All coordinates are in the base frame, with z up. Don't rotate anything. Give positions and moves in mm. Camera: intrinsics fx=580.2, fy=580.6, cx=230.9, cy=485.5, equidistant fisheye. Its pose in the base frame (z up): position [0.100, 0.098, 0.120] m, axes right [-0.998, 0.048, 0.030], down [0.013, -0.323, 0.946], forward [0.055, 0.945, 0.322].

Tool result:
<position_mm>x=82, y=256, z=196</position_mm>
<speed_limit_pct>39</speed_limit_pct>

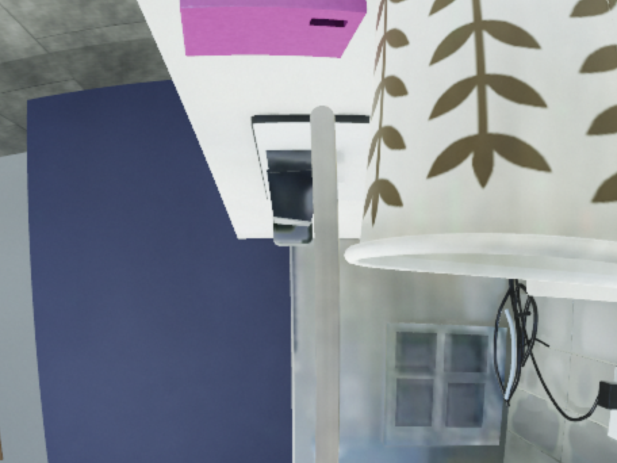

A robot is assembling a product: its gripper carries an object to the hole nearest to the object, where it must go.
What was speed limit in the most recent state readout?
39%
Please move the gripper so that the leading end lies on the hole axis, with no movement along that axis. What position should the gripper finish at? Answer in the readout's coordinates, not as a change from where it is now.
x=79, y=254, z=196
